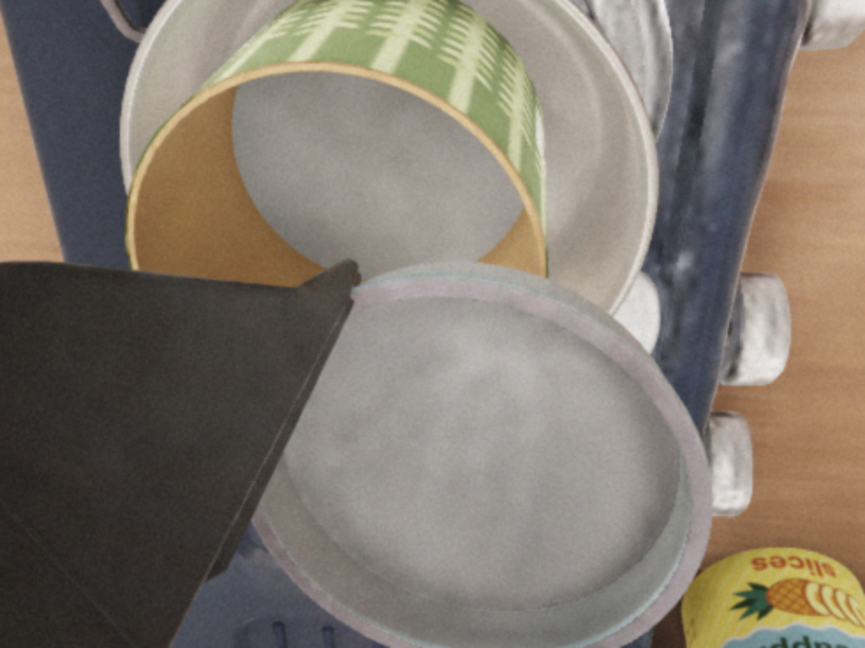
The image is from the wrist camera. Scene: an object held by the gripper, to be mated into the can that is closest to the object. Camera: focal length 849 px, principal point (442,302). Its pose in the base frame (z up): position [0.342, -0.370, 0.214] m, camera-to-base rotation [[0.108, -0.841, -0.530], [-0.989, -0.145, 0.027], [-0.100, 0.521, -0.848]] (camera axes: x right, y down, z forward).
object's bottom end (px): (473,449)
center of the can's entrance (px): (334,273)
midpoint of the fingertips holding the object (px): (451,469)
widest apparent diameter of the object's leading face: 416 px
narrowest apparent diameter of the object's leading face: 334 px
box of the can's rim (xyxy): [135, 71, 539, 432]
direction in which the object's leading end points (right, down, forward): [0.21, -0.43, 0.88]
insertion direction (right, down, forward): [0.10, -0.52, 0.85]
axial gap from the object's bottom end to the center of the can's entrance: 15.0 mm
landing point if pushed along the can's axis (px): (480,386)

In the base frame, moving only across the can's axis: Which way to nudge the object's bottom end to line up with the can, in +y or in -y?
+y

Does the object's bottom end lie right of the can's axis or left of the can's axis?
right

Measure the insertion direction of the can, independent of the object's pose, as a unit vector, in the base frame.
[0.00, 0.00, -1.00]

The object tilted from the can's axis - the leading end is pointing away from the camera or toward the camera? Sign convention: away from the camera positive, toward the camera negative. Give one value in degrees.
4

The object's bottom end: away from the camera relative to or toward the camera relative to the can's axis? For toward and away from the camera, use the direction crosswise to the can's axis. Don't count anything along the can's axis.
away

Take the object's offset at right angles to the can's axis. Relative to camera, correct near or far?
Near

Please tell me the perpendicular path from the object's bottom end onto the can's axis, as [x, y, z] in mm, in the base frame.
[16.7, 24.0, 0.0]

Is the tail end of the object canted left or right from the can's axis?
left

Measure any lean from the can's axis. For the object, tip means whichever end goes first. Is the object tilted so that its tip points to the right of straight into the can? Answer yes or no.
yes
